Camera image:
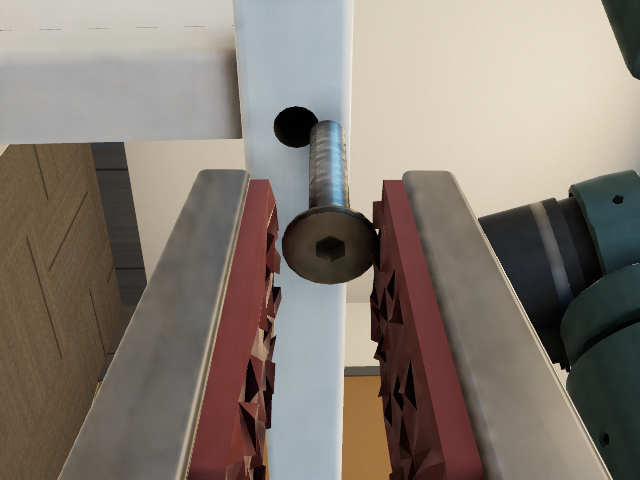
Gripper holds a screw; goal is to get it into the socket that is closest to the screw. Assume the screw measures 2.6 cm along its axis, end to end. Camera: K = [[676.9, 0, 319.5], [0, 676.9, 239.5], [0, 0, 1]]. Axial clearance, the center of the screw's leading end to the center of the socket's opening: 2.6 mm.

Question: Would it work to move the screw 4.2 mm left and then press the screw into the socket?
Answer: Yes. It's already straight, so go ahead.
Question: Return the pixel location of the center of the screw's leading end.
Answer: (327, 133)
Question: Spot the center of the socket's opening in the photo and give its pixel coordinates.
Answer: (296, 127)
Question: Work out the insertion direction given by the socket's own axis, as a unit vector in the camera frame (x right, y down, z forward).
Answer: [-0.03, -0.60, 0.80]
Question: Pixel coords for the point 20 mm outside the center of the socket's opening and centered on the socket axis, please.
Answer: (296, 207)
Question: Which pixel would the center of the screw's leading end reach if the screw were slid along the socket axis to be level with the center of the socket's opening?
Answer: (326, 125)
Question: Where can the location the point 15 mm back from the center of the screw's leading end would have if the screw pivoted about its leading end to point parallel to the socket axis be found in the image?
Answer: (332, 193)
